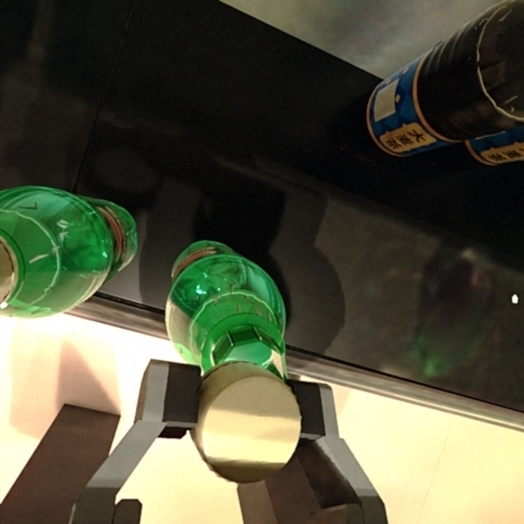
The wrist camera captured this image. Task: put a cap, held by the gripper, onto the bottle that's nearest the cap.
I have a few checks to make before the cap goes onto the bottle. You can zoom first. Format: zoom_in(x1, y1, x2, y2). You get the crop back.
zoom_in(130, 280, 360, 510)
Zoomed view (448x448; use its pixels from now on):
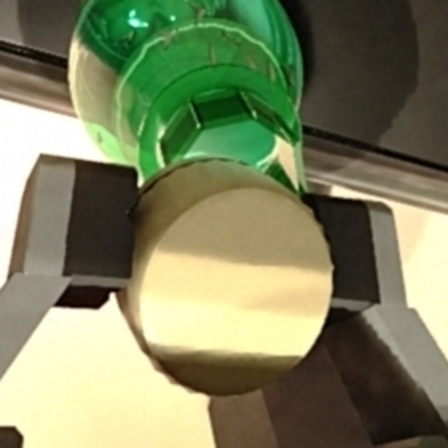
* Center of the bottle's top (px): [236, 182]
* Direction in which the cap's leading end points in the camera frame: [-0.34, 0.05, 0.94]
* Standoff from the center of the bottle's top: 7 mm
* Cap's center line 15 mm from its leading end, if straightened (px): [217, 300]
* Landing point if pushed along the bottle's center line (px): [197, 229]

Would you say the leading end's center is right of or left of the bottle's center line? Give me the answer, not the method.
Left

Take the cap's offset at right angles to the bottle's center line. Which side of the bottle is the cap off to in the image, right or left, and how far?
Left, 9 mm

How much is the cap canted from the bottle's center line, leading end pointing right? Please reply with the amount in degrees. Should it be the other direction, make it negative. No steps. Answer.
-11

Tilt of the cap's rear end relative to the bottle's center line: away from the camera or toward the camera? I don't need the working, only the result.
Toward

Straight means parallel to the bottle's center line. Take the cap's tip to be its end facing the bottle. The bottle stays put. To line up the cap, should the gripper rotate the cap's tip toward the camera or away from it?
Rotate the tip 6° toward the camera.

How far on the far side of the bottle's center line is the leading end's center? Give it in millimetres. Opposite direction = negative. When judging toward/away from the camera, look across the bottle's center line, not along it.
+5

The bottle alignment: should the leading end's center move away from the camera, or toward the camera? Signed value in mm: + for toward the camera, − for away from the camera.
+5
